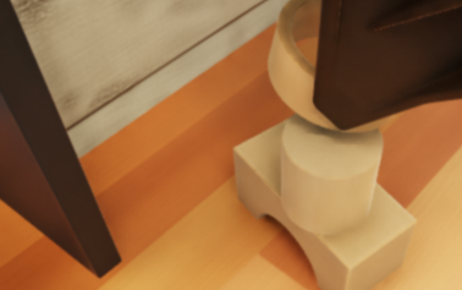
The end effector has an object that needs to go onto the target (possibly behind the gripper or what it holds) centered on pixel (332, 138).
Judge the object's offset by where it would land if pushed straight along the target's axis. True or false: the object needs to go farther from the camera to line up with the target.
False
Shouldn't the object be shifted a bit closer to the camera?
Yes
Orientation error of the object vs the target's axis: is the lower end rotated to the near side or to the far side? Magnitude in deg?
1° to the far side
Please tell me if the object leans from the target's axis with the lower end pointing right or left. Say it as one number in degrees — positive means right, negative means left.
-11
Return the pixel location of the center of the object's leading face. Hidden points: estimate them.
[336, 78]
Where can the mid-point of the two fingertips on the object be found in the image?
[338, 63]
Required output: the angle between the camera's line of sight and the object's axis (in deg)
48
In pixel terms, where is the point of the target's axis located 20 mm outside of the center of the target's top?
[338, 85]
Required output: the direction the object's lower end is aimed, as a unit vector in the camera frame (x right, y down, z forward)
[-0.32, 0.52, 0.79]
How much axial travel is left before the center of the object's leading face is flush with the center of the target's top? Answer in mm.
7 mm
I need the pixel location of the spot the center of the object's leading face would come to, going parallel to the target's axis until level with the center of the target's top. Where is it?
[335, 96]
